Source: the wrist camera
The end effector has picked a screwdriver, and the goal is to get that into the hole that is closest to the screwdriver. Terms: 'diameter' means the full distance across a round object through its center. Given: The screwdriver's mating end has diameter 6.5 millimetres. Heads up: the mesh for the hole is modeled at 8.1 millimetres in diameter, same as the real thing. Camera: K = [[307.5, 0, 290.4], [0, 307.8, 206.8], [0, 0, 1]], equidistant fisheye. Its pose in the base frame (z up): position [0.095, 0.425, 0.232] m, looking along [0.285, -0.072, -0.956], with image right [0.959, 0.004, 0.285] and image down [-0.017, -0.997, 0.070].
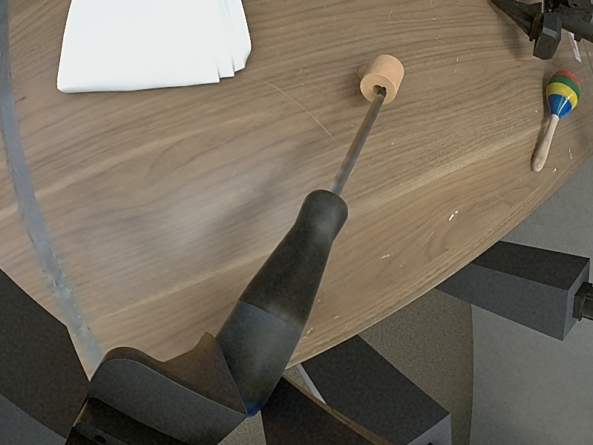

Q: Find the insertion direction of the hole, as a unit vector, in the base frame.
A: [0.57, 0.74, -0.37]

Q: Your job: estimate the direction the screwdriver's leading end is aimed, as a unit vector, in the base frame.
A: [0.57, 0.74, -0.36]

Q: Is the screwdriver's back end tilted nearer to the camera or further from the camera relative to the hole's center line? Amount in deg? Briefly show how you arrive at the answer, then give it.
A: Leading end at (384, 87)
50 mm back along its center line: (364, 129)
If it were straight, that would be at (364, 129)
The difference has a component of 0.2 px further from the camera
At about 1.16 px/mm, that's 0.2 / 1.16 = 0.2 mm
Its back end leans asin(0.2 / 50) = 0° that way
Final answer: 0°

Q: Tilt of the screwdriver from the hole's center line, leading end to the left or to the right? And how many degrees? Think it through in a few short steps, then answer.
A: Leading end at (384, 87)
50 mm back along its center line: (364, 129)
If it were straight, that would be at (364, 129)
The difference has a component of 0.1 px to the right
At about 1.62 px/mm, that's 0.1 / 1.62 = 0.1 mm
Its back end leans asin(0.1 / 50) = 0° that way
Final answer: 0°

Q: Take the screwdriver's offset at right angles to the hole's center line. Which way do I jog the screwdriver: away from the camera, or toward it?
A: away

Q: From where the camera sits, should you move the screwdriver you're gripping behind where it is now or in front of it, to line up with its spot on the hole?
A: Behind

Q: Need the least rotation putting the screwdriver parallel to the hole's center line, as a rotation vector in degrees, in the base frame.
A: [0, 0, 0]
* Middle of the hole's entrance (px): (377, 89)
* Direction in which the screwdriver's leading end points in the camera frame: [0.44, -0.77, 0.46]
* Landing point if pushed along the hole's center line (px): (384, 87)
